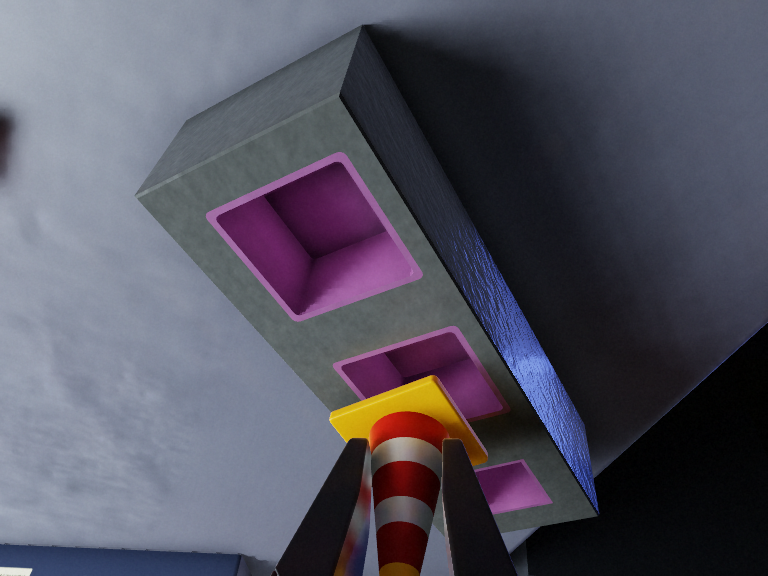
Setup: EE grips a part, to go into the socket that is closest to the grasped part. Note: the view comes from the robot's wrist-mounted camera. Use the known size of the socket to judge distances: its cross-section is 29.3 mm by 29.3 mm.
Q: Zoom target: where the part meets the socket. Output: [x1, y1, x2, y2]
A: [210, 186, 600, 576]
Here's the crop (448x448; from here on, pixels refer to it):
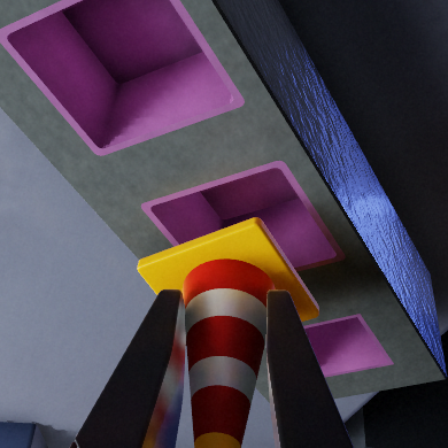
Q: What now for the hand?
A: Swing the part's tail end 8° away from the viewer, pivoting on its leading end. Shift the part 2 mm to the right and 7 mm toward the viewer. Then guide it straight in.
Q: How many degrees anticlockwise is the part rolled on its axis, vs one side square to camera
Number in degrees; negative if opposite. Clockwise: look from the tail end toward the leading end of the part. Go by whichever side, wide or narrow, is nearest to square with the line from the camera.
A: 32
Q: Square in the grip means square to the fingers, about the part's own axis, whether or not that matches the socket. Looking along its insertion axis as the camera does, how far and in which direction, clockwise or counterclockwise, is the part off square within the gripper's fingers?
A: It's 25° counterclockwise off square in the fingers.
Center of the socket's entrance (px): (244, 232)
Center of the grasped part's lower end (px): (229, 283)
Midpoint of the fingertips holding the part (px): (220, 304)
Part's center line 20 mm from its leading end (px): (223, 363)
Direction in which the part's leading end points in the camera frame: [0.09, -0.55, 0.83]
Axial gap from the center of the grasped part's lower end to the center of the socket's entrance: 8 mm
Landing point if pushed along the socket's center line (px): (231, 254)
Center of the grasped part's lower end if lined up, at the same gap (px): (242, 262)
